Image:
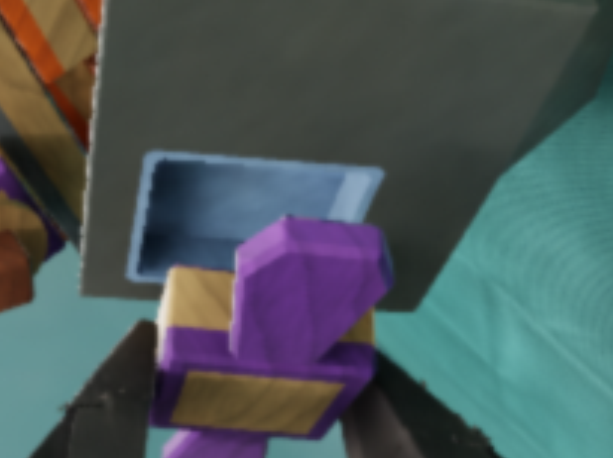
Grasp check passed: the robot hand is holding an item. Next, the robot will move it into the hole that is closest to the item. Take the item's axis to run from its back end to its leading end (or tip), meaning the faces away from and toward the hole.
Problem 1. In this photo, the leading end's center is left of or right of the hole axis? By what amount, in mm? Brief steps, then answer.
Leading end at [254, 316], hole at [246, 229]
Gap along the axis ≈ 13.1 mm
Pushed straight in, it lands at [250, 250]
Its miss has a component of 2.1 px right
Scale that way ≈ 5.9 px/mm
Offset = 2.1 / 5.9 = 0.4 mm
So: 0.4 mm right

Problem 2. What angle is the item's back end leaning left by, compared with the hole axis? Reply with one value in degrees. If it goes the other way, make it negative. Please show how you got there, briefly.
Leading end at [254, 316]
10 mm back along its center line: [253, 371]
If it were straight, that would be at [257, 370]
The difference has a component of 4.1 px left
At about 6.28 px/mm, that's 4.1 / 6.28 = 0.7 mm
Its back end leans asin(0.7 / 10) = 4° that way, so its leading end points right
So: 4

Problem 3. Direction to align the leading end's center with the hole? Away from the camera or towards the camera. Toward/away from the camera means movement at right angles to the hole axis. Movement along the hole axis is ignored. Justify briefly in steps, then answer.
Leading end at [254, 316], hole at [246, 229]
Gap along the axis ≈ 13.1 mm
Pushed straight in, it lands at [250, 250]
Its miss has a component of 20.8 px away from the camera
Scale that way ≈ 3.26 px/mm
Offset = 20.8 / 3.26 = 6.4 mm
So: towards

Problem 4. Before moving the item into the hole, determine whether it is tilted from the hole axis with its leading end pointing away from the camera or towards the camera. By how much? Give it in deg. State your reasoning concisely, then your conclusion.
If it were straight, the item would be seen about 61° from end-on
It's seen about 64° from end-on
Its back end leans 64 - 61 = 3° away from the camera, so its leading end points towards the camera
So: 3° towards
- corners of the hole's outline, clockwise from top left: [155, 158], [373, 174], [321, 286], [135, 276]
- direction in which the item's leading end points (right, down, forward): [0.02, -0.79, 0.61]
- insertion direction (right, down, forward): [-0.05, -0.76, 0.65]
